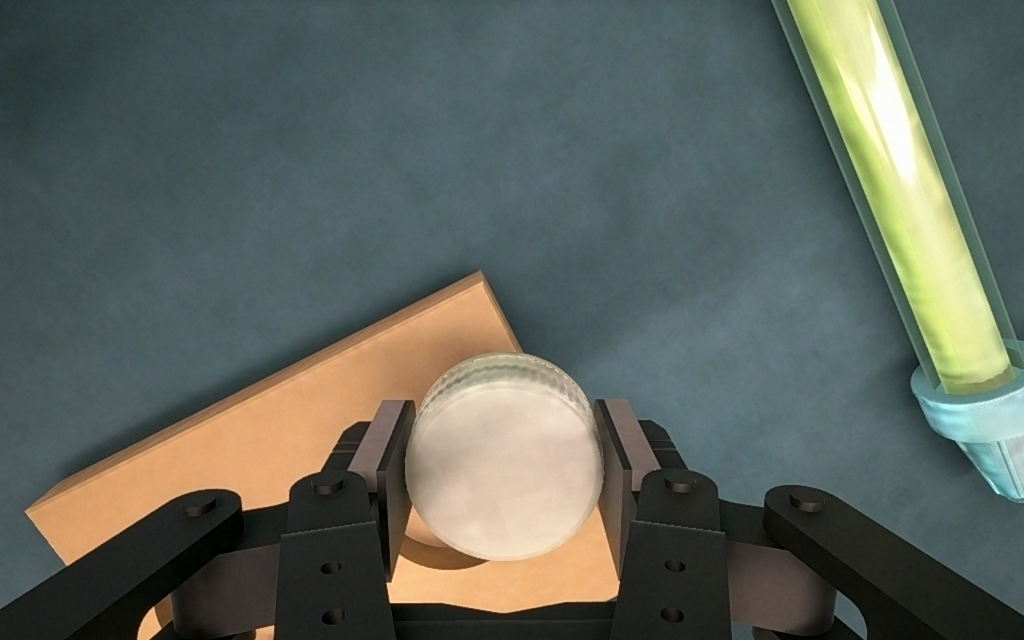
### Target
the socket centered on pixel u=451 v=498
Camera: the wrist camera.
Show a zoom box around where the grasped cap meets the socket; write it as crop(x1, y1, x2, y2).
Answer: crop(160, 80, 720, 640)
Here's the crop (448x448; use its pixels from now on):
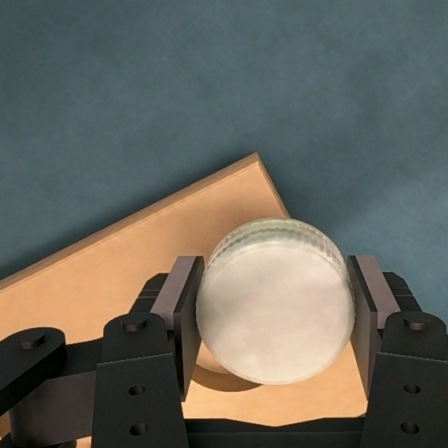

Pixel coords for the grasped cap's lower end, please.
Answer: [276, 286]

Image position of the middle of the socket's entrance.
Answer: [233, 334]

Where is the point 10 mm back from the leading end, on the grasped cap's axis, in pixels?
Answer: [275, 301]

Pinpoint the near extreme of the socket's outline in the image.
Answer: [229, 273]

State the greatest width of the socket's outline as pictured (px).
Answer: 131

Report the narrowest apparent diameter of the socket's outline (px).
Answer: 118

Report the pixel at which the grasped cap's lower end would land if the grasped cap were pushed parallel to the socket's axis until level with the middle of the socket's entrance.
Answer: [271, 257]

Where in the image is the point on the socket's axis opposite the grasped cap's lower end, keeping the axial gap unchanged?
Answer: [232, 374]

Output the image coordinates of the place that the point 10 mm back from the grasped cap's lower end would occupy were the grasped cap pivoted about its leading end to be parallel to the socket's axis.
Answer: [278, 301]

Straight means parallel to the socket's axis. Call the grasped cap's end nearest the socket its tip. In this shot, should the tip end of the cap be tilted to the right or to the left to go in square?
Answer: It should be tilted to the left.

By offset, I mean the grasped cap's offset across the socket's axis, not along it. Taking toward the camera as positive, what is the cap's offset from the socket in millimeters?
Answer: 26.6 mm

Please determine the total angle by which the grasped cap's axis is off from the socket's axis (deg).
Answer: 4.6
